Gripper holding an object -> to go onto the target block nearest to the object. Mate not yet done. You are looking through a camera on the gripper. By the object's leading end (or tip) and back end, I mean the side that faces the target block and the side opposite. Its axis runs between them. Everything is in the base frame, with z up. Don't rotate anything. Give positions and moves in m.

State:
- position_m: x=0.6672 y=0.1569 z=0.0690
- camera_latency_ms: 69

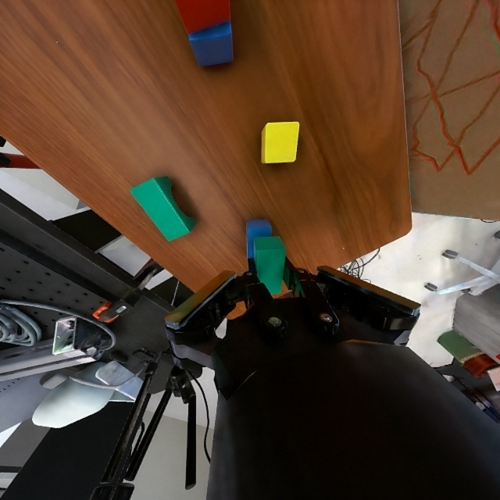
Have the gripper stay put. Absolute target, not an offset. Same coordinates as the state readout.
x=0.6672 y=0.1569 z=0.0690
